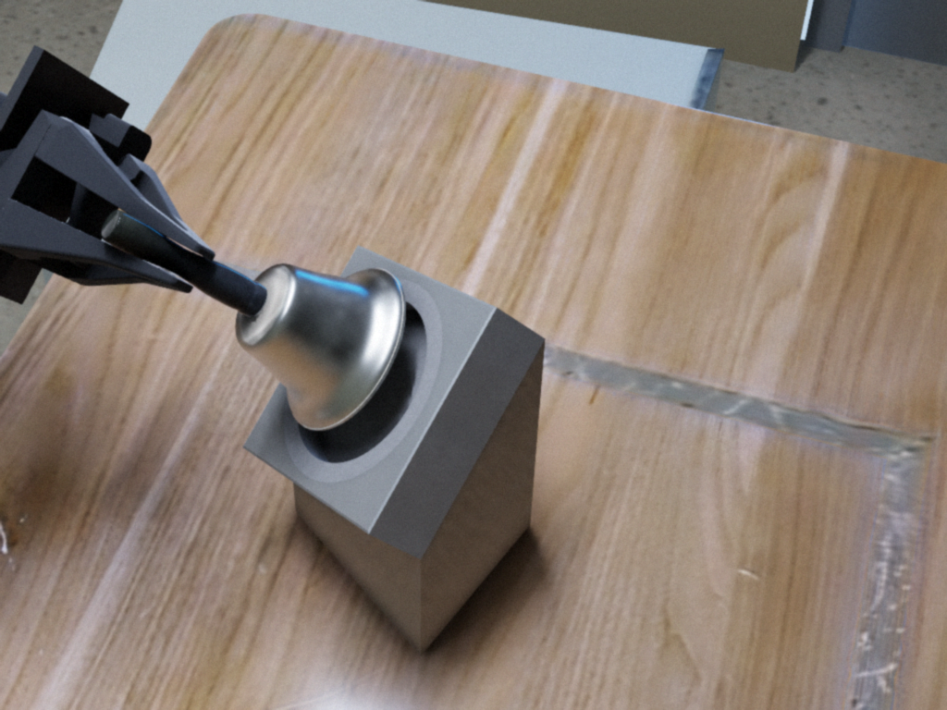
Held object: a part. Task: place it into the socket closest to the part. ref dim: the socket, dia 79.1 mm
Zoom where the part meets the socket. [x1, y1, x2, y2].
[40, 80, 530, 570]
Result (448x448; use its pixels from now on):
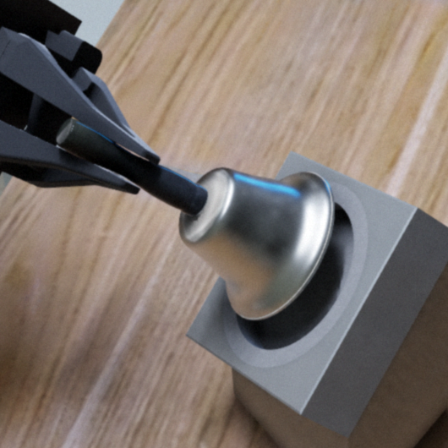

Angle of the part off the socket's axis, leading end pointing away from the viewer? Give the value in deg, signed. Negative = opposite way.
-4.4

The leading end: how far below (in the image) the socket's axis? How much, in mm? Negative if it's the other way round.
-8.4

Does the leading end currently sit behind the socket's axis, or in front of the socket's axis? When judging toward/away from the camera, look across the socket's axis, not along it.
Behind

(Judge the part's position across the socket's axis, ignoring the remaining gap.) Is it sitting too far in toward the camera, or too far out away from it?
Too far out away from it

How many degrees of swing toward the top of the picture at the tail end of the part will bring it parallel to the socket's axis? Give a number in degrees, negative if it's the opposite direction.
1.6

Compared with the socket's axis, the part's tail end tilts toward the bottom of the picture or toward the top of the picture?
Down
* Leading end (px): (281, 246)
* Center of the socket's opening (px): (293, 272)
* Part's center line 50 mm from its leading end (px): (200, 202)
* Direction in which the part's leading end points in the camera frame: [0.72, 0.40, 0.57]
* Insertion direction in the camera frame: [0.66, 0.41, 0.63]
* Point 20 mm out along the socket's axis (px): (263, 256)
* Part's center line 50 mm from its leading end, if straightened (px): (205, 202)
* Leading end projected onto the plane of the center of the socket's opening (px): (291, 251)
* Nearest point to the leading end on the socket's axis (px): (283, 267)
